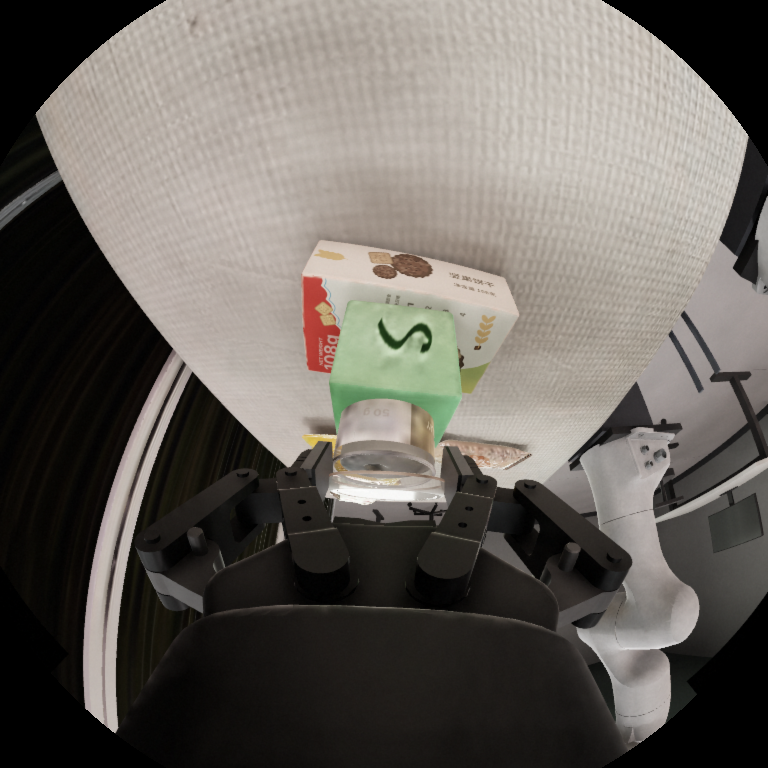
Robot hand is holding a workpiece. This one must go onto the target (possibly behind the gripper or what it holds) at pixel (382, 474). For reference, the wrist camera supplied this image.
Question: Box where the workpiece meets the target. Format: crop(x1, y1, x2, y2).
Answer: crop(290, 380, 520, 610)
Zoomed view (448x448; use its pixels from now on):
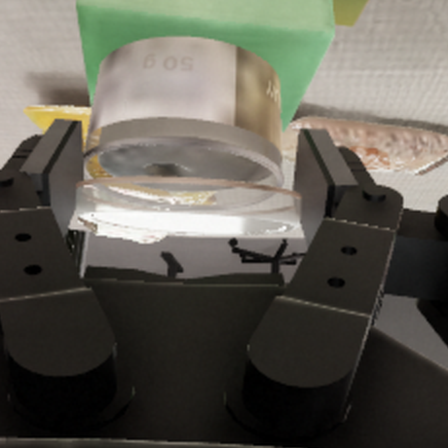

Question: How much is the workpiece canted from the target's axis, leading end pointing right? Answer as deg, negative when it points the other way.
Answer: -1
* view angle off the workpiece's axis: 82°
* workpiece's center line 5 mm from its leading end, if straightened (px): (188, 214)
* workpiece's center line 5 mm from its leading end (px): (188, 215)
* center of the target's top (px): (180, 183)
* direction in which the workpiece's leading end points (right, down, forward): [0.06, -0.89, 0.45]
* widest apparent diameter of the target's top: 207 px
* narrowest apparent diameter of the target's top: 67 px
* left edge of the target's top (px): (78, 173)
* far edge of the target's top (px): (179, 211)
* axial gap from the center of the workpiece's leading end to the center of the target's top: 6.0 mm

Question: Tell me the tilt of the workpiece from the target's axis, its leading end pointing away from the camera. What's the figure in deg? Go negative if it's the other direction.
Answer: -9

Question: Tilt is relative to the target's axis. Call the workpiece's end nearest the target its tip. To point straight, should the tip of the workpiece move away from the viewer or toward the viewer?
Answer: away
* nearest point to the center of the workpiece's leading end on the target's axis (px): (179, 202)

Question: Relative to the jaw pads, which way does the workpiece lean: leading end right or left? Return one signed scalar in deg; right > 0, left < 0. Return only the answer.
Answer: 1
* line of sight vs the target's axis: 71°
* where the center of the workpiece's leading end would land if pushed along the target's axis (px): (190, 177)
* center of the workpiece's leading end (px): (189, 197)
